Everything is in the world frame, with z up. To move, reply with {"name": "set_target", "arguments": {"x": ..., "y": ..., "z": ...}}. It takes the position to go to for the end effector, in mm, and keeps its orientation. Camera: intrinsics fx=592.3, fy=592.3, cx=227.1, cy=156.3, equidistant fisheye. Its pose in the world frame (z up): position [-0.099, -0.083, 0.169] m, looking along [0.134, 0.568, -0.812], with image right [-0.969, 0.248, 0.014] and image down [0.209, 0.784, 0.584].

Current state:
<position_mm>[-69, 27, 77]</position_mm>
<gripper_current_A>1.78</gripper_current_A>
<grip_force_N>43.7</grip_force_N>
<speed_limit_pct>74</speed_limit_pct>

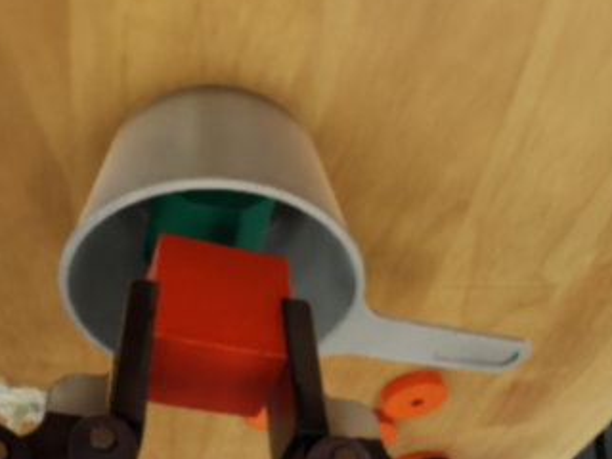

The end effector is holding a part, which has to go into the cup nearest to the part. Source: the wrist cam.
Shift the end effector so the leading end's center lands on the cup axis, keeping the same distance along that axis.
{"name": "set_target", "arguments": {"x": -66, "y": 37, "z": 77}}
